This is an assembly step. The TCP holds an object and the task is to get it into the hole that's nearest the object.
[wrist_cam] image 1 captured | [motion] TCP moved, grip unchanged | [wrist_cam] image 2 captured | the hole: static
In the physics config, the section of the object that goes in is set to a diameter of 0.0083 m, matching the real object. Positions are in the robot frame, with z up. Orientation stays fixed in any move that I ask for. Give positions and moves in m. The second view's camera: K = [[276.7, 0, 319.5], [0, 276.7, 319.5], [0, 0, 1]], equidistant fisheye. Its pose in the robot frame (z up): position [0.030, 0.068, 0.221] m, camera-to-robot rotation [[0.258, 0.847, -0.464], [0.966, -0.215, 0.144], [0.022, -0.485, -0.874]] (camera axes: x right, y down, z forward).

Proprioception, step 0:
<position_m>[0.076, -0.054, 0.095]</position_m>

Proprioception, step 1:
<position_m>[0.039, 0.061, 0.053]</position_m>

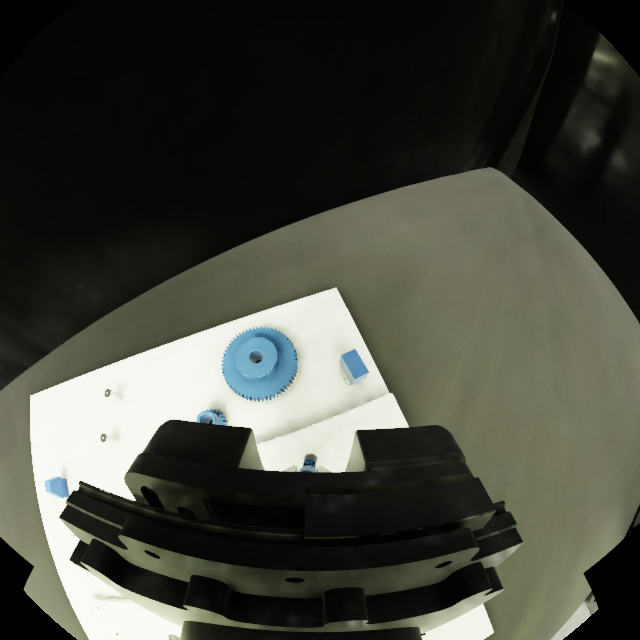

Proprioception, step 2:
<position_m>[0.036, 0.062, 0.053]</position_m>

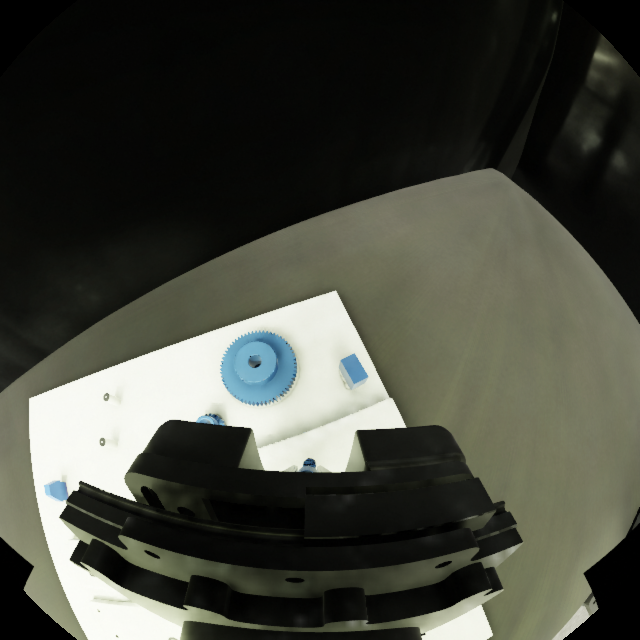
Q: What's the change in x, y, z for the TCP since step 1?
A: [-0.003, 0.001, 0.000]
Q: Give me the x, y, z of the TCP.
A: [0.036, 0.062, 0.053]
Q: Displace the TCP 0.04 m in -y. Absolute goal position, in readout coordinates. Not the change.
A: [0.036, 0.022, 0.053]
